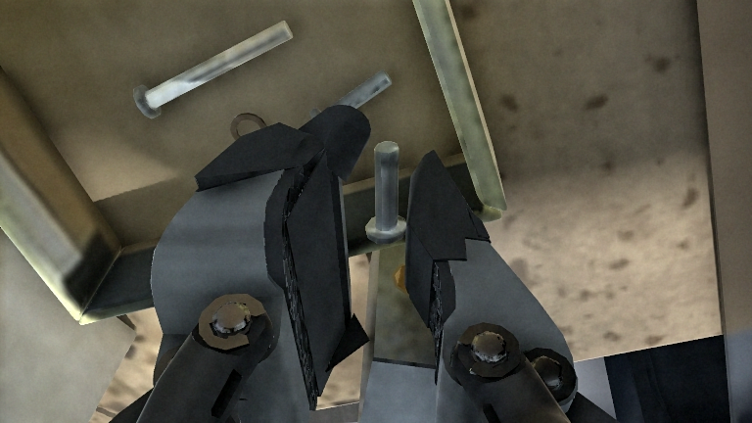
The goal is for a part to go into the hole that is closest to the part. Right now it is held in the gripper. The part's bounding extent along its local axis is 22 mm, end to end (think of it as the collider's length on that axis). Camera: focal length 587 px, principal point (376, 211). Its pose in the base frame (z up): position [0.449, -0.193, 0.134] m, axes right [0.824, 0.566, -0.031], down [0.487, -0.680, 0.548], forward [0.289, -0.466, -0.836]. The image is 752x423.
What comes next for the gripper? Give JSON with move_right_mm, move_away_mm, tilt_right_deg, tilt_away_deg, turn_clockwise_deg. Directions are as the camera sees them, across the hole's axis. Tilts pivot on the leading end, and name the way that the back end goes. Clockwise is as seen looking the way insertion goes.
{"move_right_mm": 10.0, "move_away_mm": -1.0, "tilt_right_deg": 8, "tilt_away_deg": 7, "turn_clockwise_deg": 0}
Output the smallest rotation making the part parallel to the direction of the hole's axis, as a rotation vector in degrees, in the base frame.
[-5, -2, -9]
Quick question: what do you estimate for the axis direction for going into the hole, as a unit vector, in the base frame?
[0.44, -0.90, 0.00]
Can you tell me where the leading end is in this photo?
(386, 231)
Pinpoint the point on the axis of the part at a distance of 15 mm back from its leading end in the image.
(386, 177)
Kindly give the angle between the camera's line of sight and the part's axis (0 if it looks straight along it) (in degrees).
49
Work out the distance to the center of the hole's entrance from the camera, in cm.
14.0 cm
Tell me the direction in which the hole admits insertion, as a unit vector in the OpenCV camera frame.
[-0.14, 0.83, 0.55]
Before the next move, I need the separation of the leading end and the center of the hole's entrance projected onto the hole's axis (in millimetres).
11
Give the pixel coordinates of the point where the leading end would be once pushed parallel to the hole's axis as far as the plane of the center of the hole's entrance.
(379, 267)
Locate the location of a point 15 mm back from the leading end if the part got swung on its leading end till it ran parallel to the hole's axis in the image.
(397, 175)
